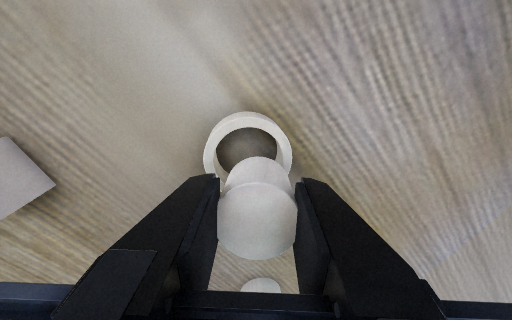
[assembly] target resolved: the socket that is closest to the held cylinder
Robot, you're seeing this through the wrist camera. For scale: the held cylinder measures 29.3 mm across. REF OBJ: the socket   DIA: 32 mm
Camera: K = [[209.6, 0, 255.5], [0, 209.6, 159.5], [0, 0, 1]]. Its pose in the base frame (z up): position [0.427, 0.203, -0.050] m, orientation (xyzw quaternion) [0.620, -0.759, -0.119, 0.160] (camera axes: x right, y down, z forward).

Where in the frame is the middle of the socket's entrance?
[248, 161]
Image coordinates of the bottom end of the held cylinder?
[258, 186]
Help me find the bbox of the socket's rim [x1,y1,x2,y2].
[213, 127, 283, 192]
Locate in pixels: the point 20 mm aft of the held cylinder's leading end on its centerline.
[257, 207]
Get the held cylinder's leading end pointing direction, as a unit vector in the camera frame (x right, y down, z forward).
[0.03, -0.28, 0.96]
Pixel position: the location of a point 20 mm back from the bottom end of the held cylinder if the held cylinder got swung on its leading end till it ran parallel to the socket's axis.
[263, 212]
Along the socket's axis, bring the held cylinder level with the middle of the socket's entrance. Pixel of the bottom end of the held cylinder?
[257, 181]
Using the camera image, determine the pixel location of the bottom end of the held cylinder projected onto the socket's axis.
[249, 166]
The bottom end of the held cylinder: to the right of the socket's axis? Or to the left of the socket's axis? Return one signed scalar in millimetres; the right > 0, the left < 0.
2.1
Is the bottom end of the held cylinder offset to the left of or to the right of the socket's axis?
Right
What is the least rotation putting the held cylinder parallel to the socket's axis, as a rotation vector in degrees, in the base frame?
[6, -8, 0]
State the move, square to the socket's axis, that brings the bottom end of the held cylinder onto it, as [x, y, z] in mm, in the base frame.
[11.2, 2.0, 0.0]
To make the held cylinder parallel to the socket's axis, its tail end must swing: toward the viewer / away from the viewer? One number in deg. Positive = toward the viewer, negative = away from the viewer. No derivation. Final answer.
-7.5
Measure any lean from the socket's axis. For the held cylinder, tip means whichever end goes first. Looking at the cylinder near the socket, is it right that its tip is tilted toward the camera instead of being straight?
No
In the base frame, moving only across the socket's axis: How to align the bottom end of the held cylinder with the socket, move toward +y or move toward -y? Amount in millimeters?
2.0 mm +y
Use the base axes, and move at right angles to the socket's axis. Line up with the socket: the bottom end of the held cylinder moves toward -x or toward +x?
+x
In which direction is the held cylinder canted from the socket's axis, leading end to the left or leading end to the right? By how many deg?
5.9° right
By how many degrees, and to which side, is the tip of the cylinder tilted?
5.9° to the right
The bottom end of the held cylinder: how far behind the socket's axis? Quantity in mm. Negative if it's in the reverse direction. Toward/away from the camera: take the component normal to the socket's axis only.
11.2
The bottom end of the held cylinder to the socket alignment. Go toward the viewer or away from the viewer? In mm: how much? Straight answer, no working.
11.2 mm toward
